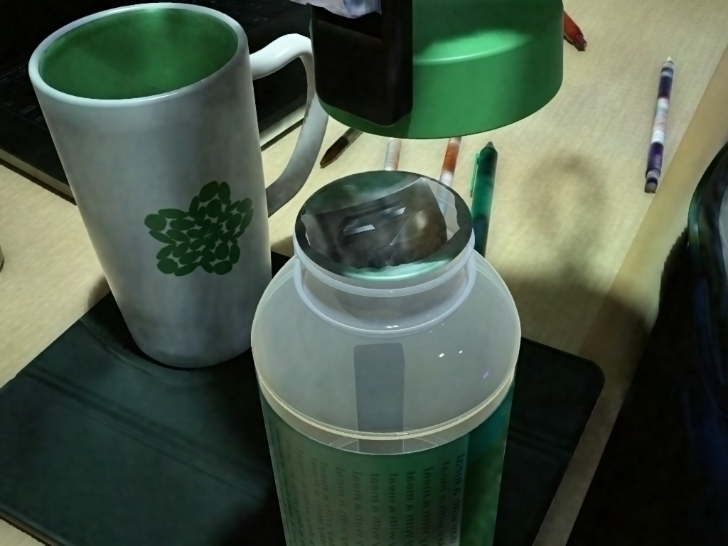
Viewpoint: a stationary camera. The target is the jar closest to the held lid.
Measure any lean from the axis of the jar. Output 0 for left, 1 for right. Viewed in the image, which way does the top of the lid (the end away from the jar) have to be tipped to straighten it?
1
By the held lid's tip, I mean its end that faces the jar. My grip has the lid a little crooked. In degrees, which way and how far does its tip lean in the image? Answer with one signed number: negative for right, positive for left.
-4°
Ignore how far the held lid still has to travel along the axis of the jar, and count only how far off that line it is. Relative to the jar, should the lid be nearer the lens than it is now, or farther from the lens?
Nearer
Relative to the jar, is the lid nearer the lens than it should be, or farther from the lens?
Farther
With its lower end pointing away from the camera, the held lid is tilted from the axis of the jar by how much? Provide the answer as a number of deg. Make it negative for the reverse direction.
-4
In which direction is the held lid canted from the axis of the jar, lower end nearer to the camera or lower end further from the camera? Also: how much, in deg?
Nearer, 4°
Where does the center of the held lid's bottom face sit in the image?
[437, 80]
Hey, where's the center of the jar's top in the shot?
[383, 218]
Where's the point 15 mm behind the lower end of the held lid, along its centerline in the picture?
[434, 21]
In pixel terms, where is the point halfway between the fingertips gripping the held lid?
[443, 74]
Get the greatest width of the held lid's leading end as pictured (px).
246 px
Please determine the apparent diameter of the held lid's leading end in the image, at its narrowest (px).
106 px
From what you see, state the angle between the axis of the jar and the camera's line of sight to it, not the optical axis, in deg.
52°
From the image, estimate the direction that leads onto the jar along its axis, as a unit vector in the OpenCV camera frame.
[0.04, 0.75, 0.66]
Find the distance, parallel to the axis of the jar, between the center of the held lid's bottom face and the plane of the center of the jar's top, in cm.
3.73 cm
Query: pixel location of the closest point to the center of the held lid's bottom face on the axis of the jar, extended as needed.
[379, 96]
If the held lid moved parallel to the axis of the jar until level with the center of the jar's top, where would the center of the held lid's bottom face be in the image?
[435, 201]
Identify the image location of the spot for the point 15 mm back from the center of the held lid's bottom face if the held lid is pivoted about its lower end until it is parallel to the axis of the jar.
[439, 22]
